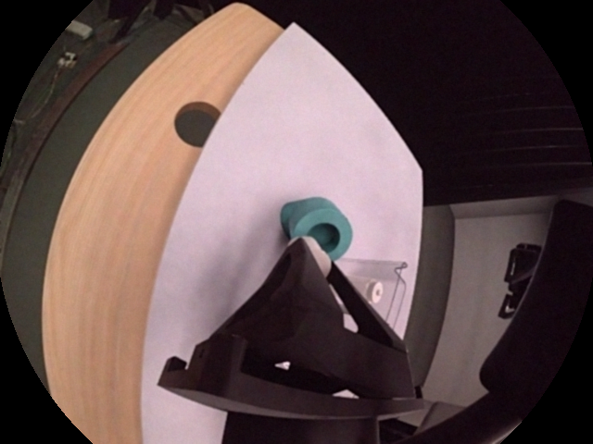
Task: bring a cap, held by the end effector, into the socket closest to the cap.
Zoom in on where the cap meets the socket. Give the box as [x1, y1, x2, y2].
[230, 190, 370, 330]
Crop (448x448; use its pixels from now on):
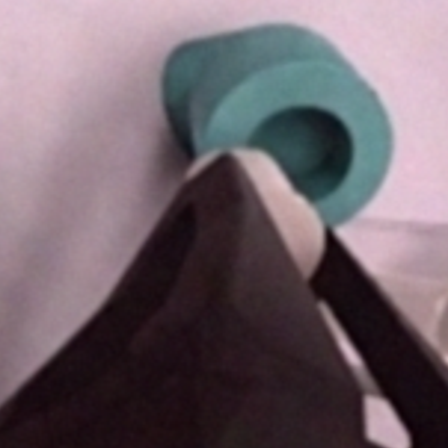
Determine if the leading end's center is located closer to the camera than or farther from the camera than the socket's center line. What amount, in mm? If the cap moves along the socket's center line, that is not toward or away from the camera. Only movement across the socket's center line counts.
2 mm farther
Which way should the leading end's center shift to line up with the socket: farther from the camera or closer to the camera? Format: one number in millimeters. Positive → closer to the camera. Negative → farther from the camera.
2
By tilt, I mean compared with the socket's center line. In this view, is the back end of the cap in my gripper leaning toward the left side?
No
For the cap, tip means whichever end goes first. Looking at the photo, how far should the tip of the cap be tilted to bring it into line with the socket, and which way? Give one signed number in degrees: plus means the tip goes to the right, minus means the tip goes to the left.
5°
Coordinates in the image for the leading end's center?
(232, 194)
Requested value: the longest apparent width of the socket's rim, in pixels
115
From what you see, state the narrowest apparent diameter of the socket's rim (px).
99
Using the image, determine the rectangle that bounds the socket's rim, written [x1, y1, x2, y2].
[242, 105, 353, 206]
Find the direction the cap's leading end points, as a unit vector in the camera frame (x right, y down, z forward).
[-0.16, -0.30, 0.94]
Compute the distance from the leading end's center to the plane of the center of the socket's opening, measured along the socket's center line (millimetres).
4
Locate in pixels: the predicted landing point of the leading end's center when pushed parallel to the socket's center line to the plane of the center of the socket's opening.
(231, 187)
